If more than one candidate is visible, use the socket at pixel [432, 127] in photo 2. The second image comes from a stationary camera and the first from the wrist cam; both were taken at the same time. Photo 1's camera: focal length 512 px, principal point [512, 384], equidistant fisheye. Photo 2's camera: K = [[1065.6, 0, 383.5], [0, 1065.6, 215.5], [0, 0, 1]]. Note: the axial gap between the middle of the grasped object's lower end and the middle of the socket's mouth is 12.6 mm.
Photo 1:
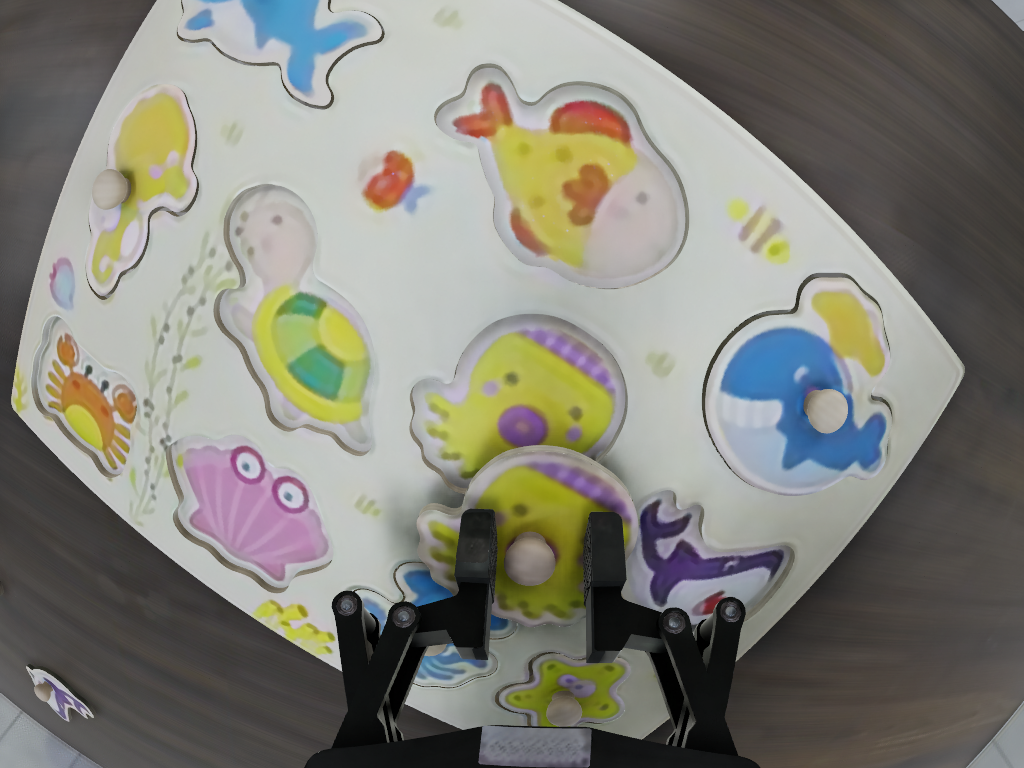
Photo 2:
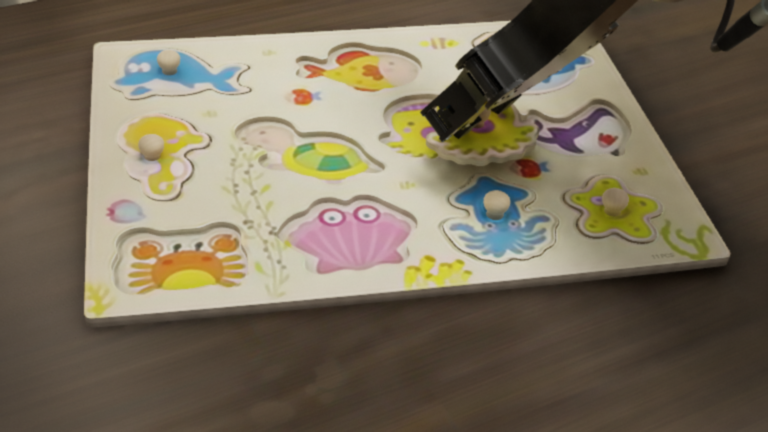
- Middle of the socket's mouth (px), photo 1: [521, 427]
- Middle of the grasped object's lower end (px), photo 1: [529, 546]
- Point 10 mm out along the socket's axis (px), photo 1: [521, 440]
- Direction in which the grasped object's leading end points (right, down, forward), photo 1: [0.05, -0.30, 0.95]
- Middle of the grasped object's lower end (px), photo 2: [479, 131]
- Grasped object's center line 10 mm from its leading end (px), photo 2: [481, 116]
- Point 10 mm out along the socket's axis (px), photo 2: [433, 111]
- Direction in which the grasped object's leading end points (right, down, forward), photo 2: [-0.07, 0.71, 0.70]
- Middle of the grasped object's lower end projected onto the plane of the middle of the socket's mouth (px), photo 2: [476, 150]
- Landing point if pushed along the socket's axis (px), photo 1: [528, 523]
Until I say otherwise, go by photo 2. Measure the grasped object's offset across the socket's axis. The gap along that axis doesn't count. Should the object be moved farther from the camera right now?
Yes
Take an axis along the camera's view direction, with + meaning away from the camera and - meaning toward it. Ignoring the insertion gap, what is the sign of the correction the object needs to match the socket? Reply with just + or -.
+
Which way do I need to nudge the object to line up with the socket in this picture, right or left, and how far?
Left, 24.8 mm
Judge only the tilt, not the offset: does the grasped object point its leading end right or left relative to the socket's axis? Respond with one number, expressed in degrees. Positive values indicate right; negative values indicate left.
-2
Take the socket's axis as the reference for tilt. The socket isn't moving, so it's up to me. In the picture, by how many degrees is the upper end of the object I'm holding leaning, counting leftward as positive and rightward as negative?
-2°
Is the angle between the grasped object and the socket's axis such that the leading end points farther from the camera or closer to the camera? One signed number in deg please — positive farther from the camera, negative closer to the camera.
+3
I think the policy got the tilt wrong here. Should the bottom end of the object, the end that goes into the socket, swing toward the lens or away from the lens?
toward
